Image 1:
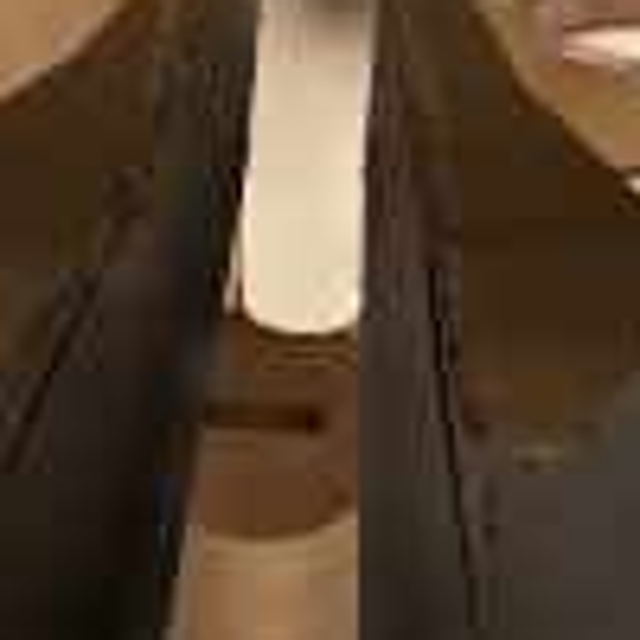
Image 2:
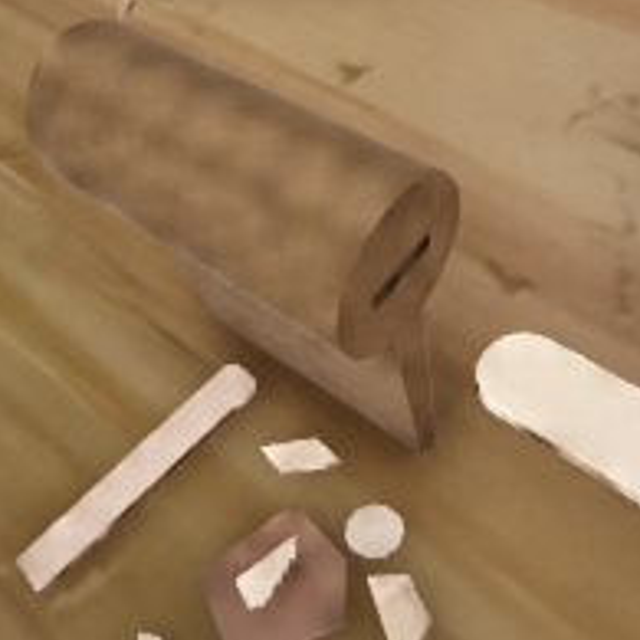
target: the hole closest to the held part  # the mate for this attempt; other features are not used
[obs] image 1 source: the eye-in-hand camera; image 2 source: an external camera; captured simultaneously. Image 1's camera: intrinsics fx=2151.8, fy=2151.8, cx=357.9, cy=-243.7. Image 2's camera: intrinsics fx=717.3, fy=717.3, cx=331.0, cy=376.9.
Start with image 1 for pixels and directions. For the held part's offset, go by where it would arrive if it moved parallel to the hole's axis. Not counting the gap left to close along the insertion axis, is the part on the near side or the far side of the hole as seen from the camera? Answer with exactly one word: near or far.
far
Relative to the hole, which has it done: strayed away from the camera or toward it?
away
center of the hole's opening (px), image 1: (264, 417)
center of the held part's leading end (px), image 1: (299, 323)
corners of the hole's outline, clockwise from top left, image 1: (206, 398), (325, 408), (323, 435), (203, 426)
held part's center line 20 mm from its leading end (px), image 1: (306, 192)
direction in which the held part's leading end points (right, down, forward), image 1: [-0.05, 0.70, 0.71]
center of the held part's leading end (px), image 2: (484, 354)
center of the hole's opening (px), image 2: (401, 271)
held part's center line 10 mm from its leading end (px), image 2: (567, 403)
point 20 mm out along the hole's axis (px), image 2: (560, 358)
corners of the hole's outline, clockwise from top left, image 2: (428, 231), (430, 245), (374, 312), (371, 299)
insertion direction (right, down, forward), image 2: [-0.76, -0.50, 0.41]
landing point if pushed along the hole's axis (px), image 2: (389, 300)
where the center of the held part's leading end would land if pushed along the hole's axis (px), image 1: (297, 396)
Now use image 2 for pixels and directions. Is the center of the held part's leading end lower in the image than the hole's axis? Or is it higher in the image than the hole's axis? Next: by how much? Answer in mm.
3.4 mm lower
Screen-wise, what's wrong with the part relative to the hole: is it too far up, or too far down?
It's too far down on the screen.
